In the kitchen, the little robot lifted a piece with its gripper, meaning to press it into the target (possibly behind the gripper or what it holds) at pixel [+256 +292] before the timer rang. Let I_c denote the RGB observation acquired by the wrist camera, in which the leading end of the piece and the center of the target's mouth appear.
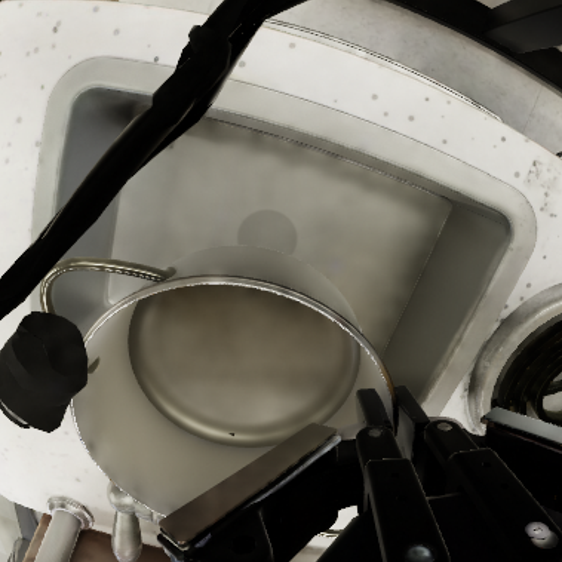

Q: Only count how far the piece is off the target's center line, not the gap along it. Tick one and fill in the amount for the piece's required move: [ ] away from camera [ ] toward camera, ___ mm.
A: Toward camera, 28 mm
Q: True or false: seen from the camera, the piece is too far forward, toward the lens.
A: False
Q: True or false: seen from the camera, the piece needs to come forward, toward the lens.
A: True
